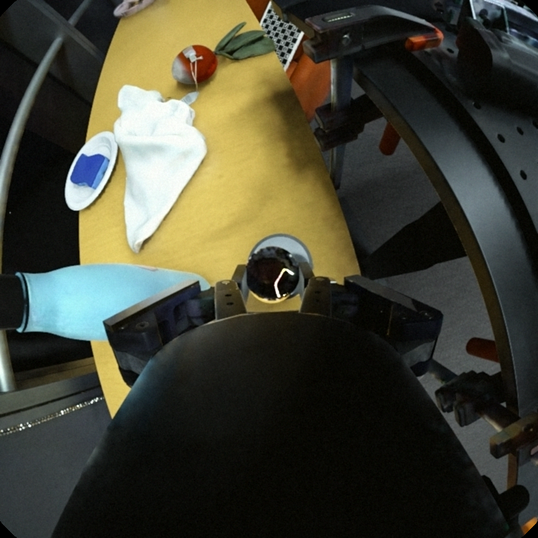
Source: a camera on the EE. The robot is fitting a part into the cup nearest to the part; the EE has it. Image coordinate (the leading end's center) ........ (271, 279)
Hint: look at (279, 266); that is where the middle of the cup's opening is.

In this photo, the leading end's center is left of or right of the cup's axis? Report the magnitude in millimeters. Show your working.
Leading end at (271, 279), cup at (279, 266)
Gap along the axis ≈ 19.3 mm
Pushed straight in, it lands at (276, 280)
Its miss has a component of 3.0 px left
Scale that way ≈ 1.15 px/mm
Offset = 3.0 / 1.15 = 2.6 mm
Answer: left, 2.6 mm
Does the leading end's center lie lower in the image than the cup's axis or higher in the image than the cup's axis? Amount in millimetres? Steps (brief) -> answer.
Leading end at (271, 279), cup at (279, 266)
Gap along the axis ≈ 19.3 mm
Pushed straight in, it lands at (276, 280)
Its miss has a component of 13.5 px down in the image
Scale that way ≈ 1.17 px/mm
Offset = 13.5 / 1.17 = 11.5 mm
Answer: lower, 11.5 mm
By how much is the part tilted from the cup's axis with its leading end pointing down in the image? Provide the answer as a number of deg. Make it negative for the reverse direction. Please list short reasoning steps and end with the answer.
Leading end at (271, 279)
30 mm back along its center line: (272, 273)
If it were straight, that would be at (261, 276)
The difference has a component of 3.7 px up in the image
At about 1.5 px/mm, that's 3.7 / 1.5 = 2.5 mm
Its rear end leans asin(2.5 / 30) = 5° that way, so its leading end points down in the image
Answer: +5
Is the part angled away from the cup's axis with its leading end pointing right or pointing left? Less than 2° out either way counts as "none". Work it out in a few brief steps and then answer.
Leading end at (271, 279)
30 mm back along its center line: (272, 273)
If it were straight, that would be at (261, 276)
The difference has a component of 10.9 px right
At about 1.46 px/mm, that's 10.9 / 1.46 = 7.5 mm
Its rear end leans asin(7.5 / 30) = 14° that way, so its leading end points left
Answer: left
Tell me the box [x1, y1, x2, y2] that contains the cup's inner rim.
[250, 237, 309, 296]
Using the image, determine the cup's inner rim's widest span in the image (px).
60 px
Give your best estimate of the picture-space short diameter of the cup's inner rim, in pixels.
58 px
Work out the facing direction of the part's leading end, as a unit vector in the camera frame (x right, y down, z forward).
[-0.02, 0.17, 0.99]
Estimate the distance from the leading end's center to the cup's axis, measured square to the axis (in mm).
11.8 mm
